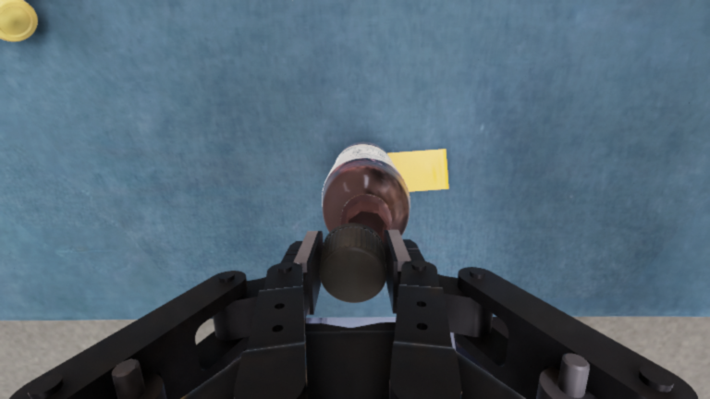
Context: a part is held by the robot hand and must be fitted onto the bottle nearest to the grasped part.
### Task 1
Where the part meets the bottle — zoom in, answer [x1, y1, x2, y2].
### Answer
[280, 190, 410, 320]
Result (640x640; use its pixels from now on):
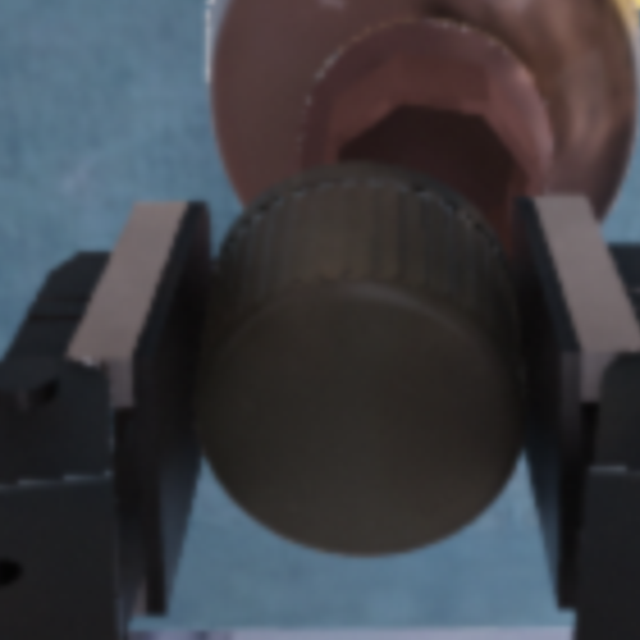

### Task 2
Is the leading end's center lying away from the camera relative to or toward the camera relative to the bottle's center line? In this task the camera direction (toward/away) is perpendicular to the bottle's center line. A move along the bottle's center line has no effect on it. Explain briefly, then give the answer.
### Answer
Leading end at (363, 300), bottle at (427, 199)
Gap along the axis ≈ 19.2 mm
Pushed straight on, it lands at (366, 229)
Its miss has a component of 29.1 px away from the camera
Scale that way ≈ 8.72 px/mm
Offset = 29.1 / 8.72 = 3.3 mm
Final answer: away

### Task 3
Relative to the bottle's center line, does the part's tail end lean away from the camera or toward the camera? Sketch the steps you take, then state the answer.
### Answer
If it were straight, the part would be seen about 23° from end-on
It's seen about 34° from end-on
Its tail end leans 34 - 23 = 11° away from the camera, so its leading end points toward the camera
Final answer: away
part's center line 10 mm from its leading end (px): (362, 362)
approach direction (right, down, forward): [0.01, -0.25, 0.97]
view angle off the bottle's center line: 20°
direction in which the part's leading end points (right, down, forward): [0.01, -0.42, 0.91]
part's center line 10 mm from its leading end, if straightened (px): (361, 344)
